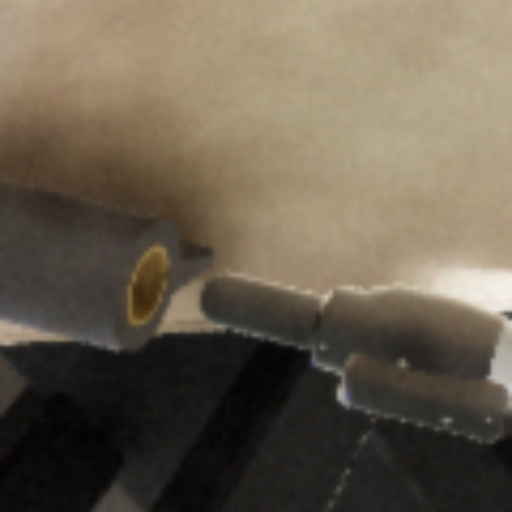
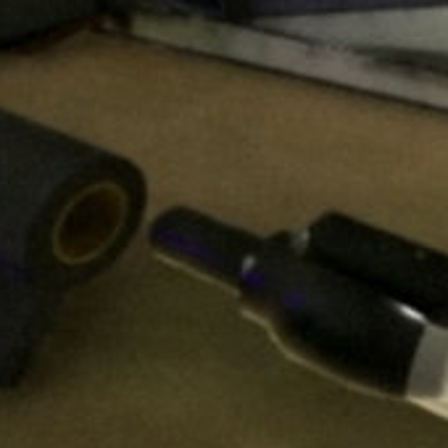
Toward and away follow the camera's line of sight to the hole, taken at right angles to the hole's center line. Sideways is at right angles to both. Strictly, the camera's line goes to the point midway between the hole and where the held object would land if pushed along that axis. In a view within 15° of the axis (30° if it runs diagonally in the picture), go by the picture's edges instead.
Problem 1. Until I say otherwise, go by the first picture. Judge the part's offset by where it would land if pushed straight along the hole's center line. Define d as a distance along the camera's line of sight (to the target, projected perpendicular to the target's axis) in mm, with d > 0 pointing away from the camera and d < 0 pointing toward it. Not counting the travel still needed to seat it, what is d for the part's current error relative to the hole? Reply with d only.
-2.6
